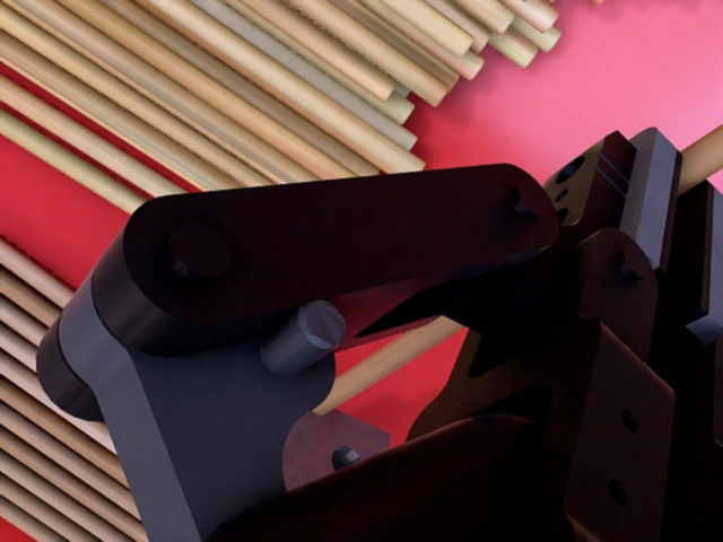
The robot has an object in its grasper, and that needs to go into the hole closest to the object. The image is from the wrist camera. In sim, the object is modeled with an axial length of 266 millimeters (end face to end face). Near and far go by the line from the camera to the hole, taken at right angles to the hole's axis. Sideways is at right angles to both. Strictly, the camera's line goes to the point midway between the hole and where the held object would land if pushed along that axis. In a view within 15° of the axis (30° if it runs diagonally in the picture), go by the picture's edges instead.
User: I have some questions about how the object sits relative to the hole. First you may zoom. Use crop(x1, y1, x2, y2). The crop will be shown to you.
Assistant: crop(180, 280, 420, 520)
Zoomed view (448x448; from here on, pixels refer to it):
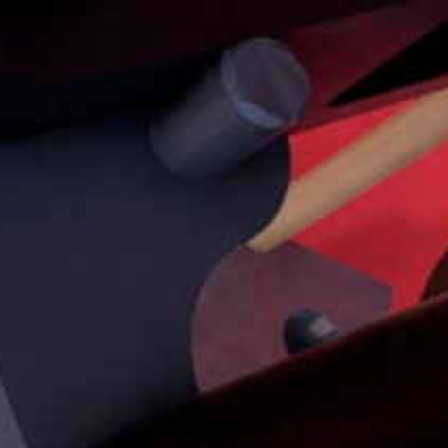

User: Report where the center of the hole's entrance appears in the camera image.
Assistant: (311, 340)

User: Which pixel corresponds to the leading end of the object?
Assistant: (256, 231)

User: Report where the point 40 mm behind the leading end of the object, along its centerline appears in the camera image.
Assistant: (414, 131)

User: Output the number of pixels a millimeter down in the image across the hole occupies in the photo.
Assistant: 6.7

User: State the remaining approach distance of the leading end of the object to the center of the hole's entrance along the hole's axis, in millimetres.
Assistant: 2.5 mm

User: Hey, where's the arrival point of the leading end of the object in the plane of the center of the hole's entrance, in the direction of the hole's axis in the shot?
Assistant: (248, 238)

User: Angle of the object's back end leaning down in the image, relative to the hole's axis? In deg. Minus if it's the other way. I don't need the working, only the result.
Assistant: 5
